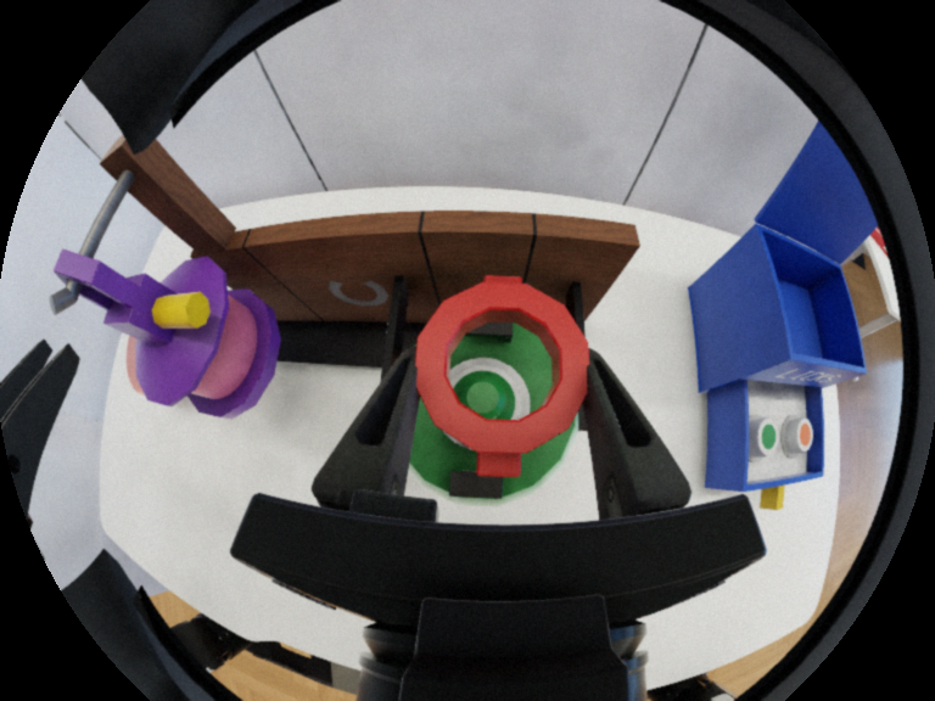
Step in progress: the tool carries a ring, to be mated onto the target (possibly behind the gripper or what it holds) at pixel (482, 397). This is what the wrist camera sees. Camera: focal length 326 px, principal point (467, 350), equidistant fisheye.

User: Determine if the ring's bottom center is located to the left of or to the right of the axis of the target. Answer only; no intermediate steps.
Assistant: right
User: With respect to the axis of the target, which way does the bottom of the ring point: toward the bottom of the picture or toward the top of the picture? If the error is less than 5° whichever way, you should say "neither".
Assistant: neither
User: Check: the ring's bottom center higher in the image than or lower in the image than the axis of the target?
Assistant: higher
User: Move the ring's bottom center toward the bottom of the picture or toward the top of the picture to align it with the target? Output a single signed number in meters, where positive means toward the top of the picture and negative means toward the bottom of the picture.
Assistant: -0.007
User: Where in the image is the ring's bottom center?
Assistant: (501, 371)
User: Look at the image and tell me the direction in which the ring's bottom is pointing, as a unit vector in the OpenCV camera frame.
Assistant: [0.03, 0.28, 0.96]
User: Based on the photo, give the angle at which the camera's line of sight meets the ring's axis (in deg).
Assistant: 13°
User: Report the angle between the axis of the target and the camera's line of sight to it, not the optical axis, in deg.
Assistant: 9°
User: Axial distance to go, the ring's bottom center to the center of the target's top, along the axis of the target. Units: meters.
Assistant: Hard to tell when looking along the axis: roughly 0.016 to 0.031 m. A look from the side would help.
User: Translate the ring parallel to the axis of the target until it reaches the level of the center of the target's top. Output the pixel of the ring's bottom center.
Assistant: (498, 380)
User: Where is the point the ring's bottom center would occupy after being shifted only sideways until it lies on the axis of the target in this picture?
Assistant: (483, 390)
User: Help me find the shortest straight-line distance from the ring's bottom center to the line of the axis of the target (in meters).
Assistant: 0.010 m
